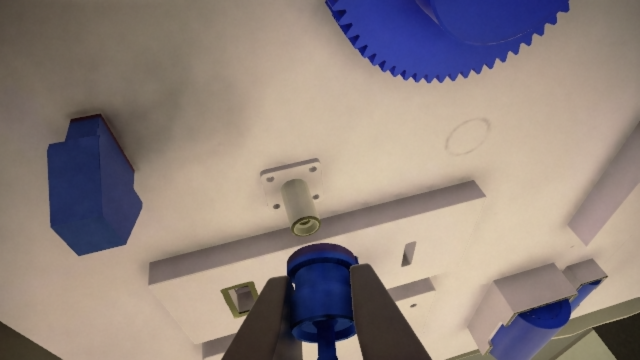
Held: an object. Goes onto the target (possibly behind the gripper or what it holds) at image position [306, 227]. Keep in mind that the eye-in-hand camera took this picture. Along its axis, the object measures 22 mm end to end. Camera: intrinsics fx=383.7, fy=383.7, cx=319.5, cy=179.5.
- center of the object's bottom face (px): (320, 260)
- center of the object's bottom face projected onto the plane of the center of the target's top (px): (300, 196)

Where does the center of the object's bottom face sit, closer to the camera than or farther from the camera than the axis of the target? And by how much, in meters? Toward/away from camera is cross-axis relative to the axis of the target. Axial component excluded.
closer, 0.0135 m

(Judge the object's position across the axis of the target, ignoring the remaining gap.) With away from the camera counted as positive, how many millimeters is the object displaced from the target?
-13.5 mm

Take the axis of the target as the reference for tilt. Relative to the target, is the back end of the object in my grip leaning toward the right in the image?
No

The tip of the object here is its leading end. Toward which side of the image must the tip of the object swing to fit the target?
Left
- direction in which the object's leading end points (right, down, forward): [-0.06, -0.75, 0.66]
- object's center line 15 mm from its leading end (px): (325, 330)
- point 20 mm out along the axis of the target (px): (326, 293)
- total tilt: 12.2°
